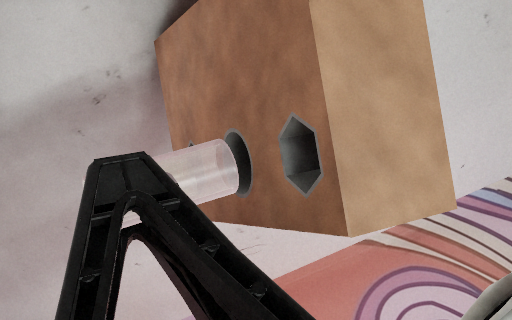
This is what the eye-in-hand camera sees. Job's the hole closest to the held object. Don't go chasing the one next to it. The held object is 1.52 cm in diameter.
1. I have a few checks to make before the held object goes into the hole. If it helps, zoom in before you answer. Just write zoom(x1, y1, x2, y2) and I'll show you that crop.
zoom(160, 90, 280, 210)
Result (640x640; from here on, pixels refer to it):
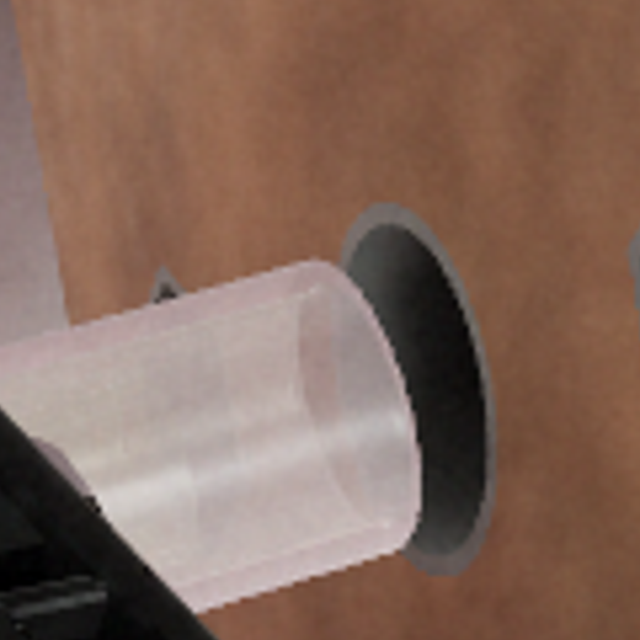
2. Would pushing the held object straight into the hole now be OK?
Not yet. Tilt the held object's tail end 6° up in the image, pivoting on its leading end. Then slide it straight in.
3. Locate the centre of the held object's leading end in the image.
[352, 405]
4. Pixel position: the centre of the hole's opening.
[410, 390]
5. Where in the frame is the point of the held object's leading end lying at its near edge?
[408, 395]
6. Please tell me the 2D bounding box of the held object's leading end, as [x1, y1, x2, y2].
[288, 259, 422, 550]
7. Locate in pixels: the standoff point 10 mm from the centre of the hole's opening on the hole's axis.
[227, 424]
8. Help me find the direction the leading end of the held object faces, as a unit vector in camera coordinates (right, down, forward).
[0.88, -0.26, 0.41]
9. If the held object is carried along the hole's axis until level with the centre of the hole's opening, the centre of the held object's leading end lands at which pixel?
[408, 395]
